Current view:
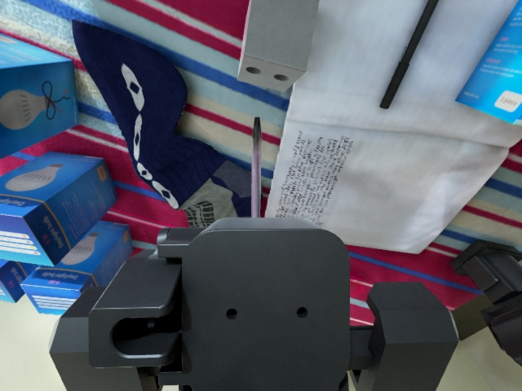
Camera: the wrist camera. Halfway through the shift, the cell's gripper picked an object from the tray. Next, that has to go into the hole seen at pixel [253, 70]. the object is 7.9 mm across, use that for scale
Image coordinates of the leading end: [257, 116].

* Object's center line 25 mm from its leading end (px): [256, 149]
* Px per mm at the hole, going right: 1.4
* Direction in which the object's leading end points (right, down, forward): [0.02, -0.98, -0.20]
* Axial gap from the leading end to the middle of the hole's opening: 29.3 mm
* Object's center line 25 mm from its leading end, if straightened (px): [252, 148]
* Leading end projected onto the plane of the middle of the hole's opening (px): [263, 76]
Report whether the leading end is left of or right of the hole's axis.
Right
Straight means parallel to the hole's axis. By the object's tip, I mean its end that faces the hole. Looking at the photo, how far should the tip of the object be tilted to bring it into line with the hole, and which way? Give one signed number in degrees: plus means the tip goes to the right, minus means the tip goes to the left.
9°
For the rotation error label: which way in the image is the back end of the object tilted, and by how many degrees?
Right, 9°
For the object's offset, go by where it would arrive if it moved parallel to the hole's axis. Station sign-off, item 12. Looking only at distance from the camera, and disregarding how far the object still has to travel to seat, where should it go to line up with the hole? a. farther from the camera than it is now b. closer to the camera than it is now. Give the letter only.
b
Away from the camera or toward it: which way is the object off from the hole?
away
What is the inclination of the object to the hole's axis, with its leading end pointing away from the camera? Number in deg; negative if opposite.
-2
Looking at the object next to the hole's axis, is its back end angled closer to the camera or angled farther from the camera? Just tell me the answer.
Farther
